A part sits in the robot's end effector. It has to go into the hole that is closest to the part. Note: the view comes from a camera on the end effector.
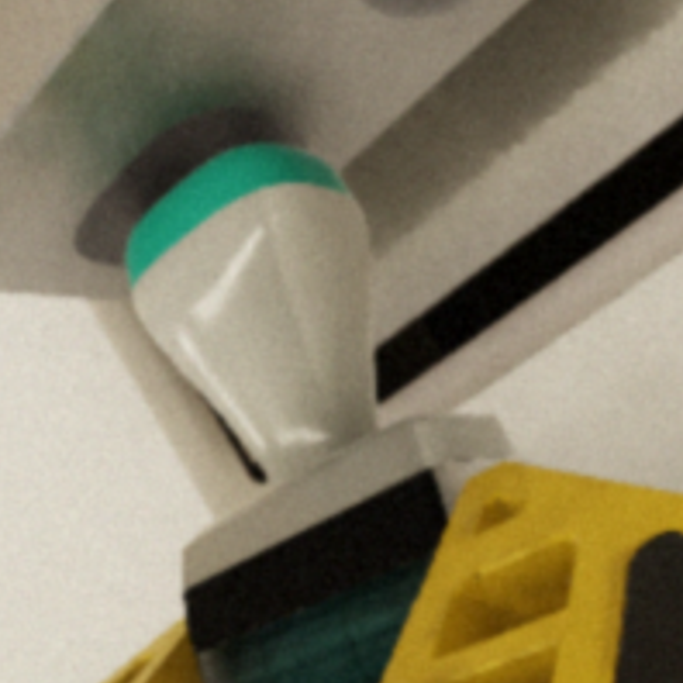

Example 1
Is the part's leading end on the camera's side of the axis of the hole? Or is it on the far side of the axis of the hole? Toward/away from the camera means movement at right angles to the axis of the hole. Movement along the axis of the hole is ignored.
Camera's side
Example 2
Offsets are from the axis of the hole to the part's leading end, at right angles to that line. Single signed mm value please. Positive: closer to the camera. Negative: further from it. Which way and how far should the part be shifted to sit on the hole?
-1.8
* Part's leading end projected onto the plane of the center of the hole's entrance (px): (212, 176)
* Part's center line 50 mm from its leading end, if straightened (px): (409, 563)
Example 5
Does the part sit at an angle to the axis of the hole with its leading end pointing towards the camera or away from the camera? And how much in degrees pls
Towards, 2°
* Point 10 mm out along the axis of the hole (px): (224, 258)
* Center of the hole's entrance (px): (192, 194)
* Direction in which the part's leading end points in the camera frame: [-0.32, -0.89, 0.31]
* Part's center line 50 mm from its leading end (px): (372, 582)
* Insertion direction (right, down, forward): [-0.39, -0.85, 0.36]
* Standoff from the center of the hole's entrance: 2.6 mm
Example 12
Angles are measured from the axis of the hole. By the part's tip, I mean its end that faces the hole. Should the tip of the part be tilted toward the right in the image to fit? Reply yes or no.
no
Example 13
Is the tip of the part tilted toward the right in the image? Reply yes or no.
yes
